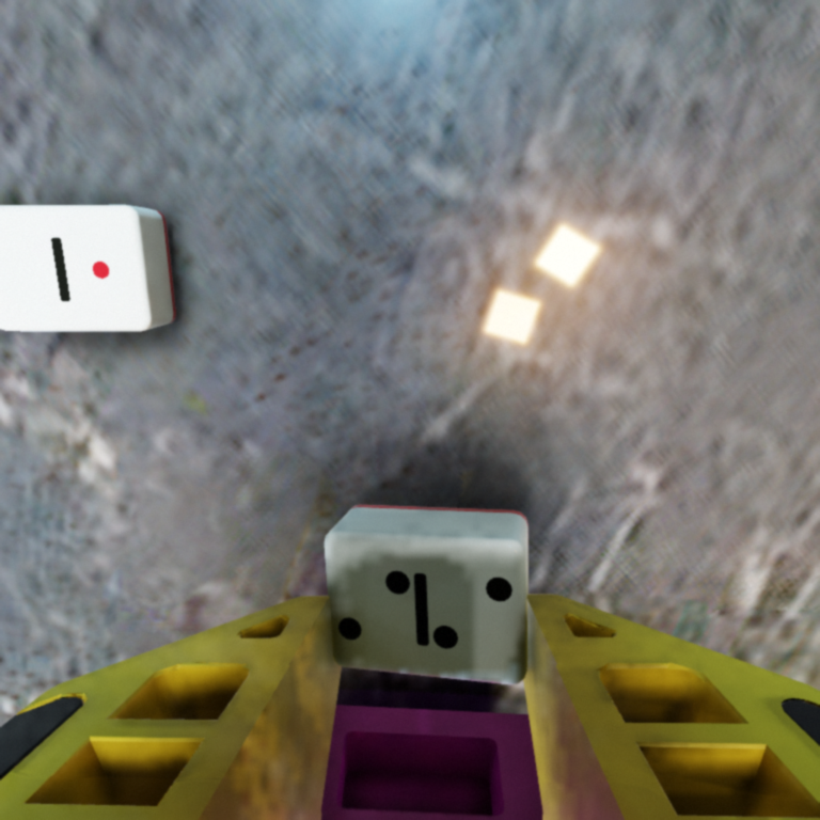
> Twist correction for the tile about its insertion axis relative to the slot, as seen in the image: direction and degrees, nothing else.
counterclockwise 12°

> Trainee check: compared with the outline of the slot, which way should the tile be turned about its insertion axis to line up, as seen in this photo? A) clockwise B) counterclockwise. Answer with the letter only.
B

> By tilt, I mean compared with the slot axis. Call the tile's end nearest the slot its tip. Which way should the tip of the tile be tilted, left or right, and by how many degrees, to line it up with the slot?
Left, 7 degrees

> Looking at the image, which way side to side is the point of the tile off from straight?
Right

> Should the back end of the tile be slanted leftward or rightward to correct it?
It should be slanted rightward.

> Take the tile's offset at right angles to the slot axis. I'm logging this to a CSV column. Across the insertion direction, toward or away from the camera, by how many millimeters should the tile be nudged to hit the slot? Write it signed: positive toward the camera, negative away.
-2

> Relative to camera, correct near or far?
Far

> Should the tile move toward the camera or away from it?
away

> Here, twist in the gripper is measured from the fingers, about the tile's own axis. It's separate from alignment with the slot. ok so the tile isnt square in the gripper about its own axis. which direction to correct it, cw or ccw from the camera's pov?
ccw

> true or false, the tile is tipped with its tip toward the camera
true

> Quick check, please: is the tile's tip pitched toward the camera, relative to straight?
Yes
